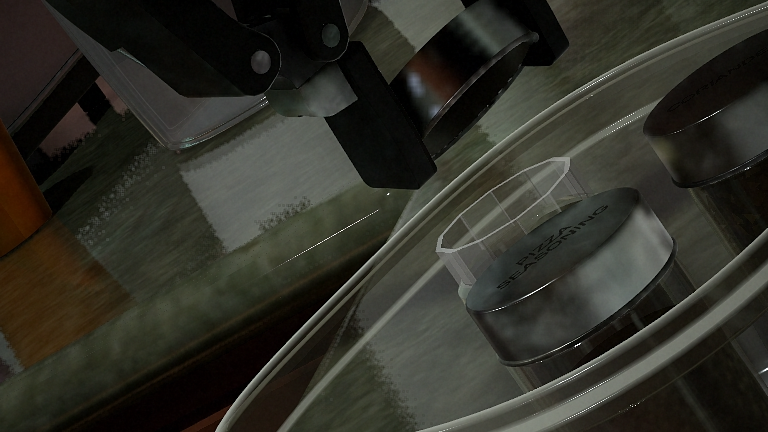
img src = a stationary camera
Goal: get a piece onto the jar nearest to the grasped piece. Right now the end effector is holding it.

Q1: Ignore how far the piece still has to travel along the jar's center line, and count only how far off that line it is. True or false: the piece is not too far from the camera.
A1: False
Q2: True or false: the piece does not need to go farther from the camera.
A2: True
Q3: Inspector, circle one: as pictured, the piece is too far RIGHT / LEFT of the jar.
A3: Right
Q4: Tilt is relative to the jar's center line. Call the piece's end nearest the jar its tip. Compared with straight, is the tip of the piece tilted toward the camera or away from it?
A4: The tip is tilted 21° toward the camera.
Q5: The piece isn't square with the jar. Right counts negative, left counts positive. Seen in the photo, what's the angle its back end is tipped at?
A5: 12°
